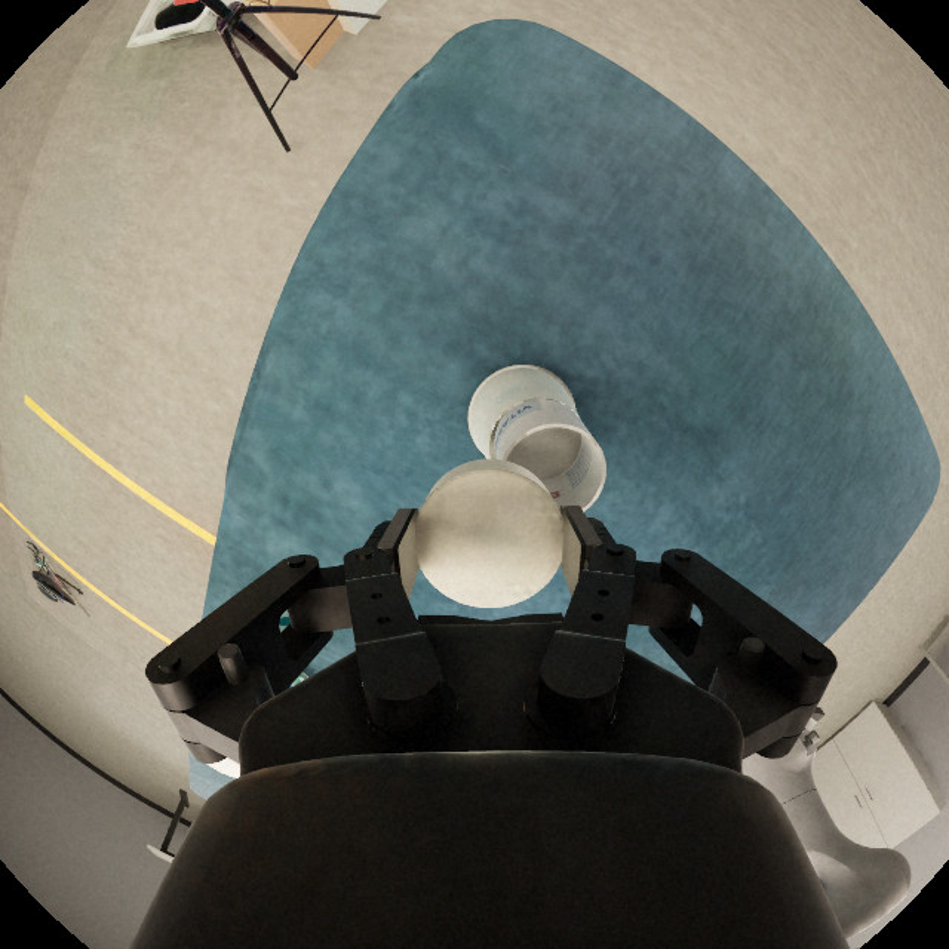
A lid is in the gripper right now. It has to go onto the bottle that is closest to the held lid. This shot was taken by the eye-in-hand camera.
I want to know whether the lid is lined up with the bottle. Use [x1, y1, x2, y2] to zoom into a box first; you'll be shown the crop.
[350, 280, 740, 670]
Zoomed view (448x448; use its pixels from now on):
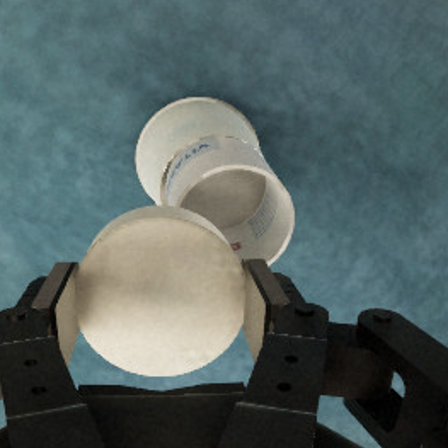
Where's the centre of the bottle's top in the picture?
(234, 225)
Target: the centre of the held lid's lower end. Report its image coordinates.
(160, 280)
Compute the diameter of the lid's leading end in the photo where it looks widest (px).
154
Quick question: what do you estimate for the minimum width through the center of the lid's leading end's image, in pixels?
142
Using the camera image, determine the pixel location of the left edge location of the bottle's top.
(171, 238)
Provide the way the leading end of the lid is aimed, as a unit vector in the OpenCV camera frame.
[0.03, -0.27, 0.96]
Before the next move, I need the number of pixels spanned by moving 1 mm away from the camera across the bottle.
2.3
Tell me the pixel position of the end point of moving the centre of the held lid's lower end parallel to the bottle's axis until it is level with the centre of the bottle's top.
(158, 247)
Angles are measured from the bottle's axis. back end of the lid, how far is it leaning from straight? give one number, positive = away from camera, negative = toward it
-8.8°
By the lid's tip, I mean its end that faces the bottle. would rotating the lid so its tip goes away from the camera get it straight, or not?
no
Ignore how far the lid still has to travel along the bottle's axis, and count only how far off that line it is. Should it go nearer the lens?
Yes
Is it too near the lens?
No
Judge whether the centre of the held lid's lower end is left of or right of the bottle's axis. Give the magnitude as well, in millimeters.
30.3 mm left
